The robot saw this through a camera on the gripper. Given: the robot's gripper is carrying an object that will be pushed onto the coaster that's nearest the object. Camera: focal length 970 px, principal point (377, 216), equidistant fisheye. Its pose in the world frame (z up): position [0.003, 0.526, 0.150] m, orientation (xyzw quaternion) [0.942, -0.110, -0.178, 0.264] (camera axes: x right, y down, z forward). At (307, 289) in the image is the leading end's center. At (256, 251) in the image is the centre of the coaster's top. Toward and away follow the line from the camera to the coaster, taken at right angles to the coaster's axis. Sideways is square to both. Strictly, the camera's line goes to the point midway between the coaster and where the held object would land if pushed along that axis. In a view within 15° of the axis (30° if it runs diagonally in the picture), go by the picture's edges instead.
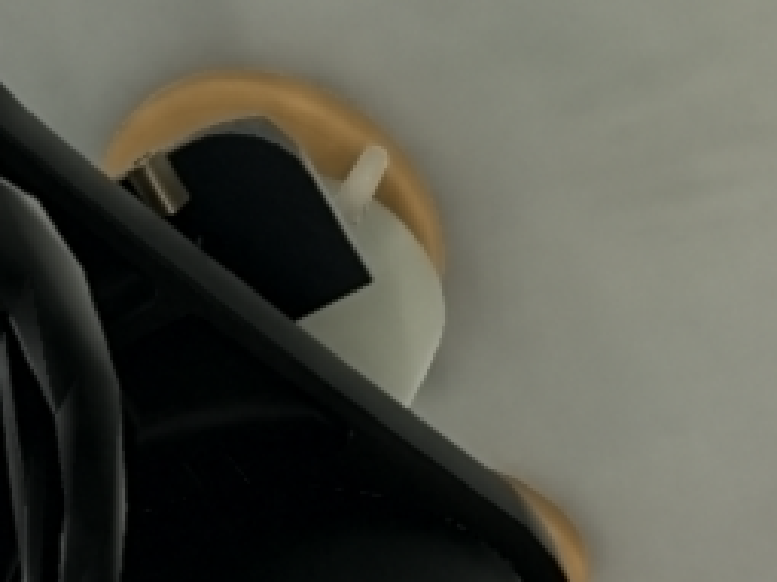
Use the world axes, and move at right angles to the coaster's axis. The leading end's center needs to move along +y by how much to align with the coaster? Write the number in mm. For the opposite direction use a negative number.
8.3
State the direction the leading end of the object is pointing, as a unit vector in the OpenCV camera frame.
[0.28, -0.51, 0.82]
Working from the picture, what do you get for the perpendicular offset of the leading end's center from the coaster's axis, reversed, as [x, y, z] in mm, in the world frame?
[-9.4, 8.3, 0.0]
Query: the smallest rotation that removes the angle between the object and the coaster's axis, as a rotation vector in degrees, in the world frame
[2, -1, 0]
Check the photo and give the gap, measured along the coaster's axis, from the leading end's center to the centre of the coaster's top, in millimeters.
2.9
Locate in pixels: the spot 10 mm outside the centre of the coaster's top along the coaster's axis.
(237, 281)
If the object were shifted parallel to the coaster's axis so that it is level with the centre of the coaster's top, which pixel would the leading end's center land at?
(312, 281)
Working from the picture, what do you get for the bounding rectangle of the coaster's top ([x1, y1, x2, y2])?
[96, 85, 435, 387]
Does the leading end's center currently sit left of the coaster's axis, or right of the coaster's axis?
Right
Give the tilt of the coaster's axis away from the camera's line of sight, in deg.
43
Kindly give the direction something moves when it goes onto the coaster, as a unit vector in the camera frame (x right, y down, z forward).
[0.28, -0.54, 0.80]
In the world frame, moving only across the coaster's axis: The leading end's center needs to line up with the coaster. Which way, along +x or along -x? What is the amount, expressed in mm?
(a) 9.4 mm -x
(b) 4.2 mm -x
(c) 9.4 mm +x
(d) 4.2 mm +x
a
